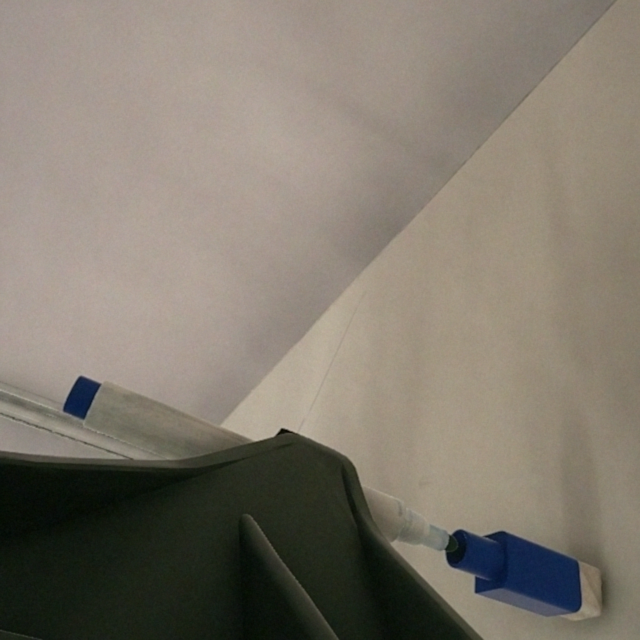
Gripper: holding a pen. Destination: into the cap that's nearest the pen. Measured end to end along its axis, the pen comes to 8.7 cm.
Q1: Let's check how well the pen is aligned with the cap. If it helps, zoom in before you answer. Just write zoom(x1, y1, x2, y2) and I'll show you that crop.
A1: zoom(350, 440, 550, 640)
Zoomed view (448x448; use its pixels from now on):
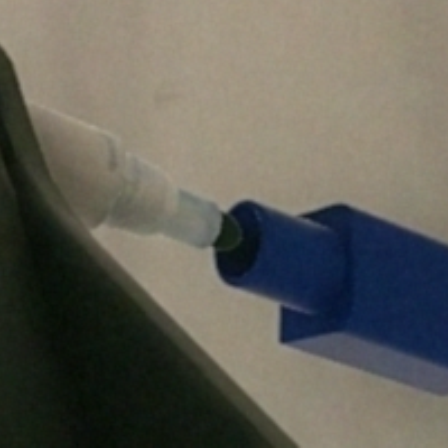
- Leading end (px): (238, 237)
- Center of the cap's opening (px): (238, 242)
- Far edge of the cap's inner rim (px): (218, 235)
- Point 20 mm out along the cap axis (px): (77, 184)
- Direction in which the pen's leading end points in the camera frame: [0.88, 0.41, 0.22]
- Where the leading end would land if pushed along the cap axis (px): (286, 254)
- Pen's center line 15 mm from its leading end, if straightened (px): (110, 191)
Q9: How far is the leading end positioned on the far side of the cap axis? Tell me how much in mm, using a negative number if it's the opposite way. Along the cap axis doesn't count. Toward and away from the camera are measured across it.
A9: -8
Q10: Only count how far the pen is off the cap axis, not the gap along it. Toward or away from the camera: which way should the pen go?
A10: Away from the camera
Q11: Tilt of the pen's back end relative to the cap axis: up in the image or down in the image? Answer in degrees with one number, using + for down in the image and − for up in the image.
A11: -2
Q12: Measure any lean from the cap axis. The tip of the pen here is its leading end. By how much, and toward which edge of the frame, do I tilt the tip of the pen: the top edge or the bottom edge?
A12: 2° toward the top edge
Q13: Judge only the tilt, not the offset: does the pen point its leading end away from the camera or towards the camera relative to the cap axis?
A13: Towards
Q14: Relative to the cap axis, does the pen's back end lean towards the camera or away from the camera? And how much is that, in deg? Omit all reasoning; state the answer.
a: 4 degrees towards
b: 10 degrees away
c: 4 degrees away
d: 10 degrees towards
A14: c
